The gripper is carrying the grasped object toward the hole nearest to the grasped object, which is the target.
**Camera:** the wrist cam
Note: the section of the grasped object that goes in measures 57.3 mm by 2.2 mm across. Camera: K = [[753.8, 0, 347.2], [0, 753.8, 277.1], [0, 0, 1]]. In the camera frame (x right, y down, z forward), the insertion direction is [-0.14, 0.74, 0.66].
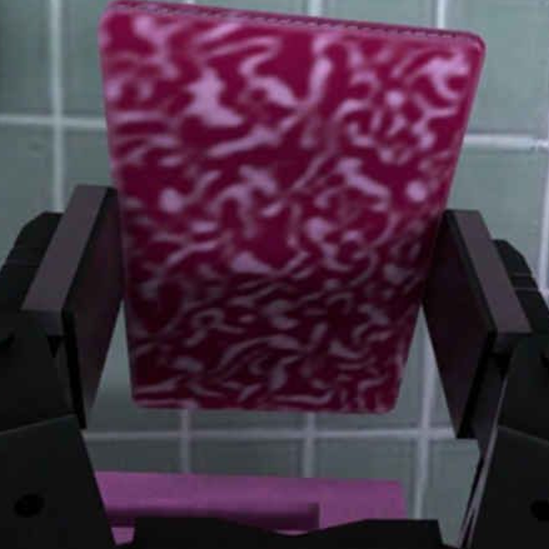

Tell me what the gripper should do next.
Move the grasped object 16.1 mm left and 6.7 mm closer to the camera. Then guide it straight in.
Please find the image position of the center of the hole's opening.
(189, 514)
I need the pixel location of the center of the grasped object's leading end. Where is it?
(266, 408)
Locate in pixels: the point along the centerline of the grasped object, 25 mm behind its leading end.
(273, 328)
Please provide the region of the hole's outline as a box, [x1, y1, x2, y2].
[49, 496, 320, 531]
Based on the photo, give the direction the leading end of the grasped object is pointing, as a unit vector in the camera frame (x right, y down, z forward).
[-0.13, 0.75, 0.64]
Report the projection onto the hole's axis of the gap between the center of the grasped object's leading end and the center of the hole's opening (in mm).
32.4
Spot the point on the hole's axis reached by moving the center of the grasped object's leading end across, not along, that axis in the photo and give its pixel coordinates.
(189, 431)
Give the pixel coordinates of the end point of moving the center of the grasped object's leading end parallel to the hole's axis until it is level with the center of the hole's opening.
(257, 490)
